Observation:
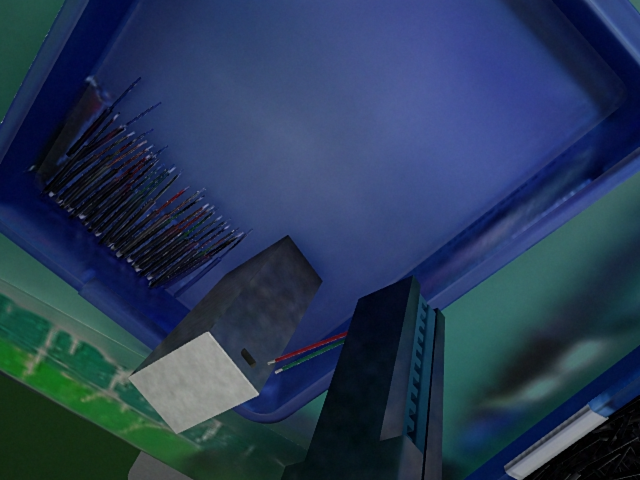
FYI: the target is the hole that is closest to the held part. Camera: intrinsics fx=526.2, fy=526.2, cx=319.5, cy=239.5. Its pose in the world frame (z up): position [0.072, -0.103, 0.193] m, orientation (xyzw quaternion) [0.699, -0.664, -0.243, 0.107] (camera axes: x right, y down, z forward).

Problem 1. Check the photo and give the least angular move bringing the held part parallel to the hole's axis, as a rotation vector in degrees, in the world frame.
[4, 3, 0]
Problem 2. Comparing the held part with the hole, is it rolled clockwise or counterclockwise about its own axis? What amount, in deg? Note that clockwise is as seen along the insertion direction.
3.7 degrees counterclockwise
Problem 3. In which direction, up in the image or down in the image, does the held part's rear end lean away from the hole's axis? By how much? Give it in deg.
2.6 degrees down
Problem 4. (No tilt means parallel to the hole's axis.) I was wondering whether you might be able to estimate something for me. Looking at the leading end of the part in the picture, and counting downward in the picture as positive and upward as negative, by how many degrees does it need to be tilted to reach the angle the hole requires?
+2.6°
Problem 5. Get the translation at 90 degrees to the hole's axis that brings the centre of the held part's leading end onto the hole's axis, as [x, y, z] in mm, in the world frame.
[3.2, 2.6, -4.5]
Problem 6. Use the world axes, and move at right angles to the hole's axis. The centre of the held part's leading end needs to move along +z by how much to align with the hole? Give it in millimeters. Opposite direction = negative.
-4.5
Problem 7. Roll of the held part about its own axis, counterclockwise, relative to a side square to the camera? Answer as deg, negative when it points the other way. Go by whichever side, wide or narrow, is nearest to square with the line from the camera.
28.3
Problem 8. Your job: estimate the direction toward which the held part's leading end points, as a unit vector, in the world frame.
[-0.61, 0.79, -0.09]
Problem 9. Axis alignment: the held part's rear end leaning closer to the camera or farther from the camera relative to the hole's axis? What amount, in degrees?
4.2 degrees closer
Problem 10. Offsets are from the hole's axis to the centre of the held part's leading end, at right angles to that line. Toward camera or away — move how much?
2.1 mm away from the camera.
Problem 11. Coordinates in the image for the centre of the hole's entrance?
[248, 358]
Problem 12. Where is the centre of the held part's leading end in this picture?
[271, 367]
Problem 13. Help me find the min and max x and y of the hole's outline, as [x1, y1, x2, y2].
[240, 348, 256, 368]
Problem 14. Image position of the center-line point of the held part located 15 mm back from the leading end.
[309, 352]
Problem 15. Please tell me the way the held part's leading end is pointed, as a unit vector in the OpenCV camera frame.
[-0.75, 0.42, 0.50]
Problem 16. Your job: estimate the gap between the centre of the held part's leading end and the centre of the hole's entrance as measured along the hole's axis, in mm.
8.0
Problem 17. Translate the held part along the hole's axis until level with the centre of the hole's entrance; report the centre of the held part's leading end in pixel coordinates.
[252, 377]
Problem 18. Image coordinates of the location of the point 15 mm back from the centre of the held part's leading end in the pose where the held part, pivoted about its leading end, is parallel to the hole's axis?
[310, 348]
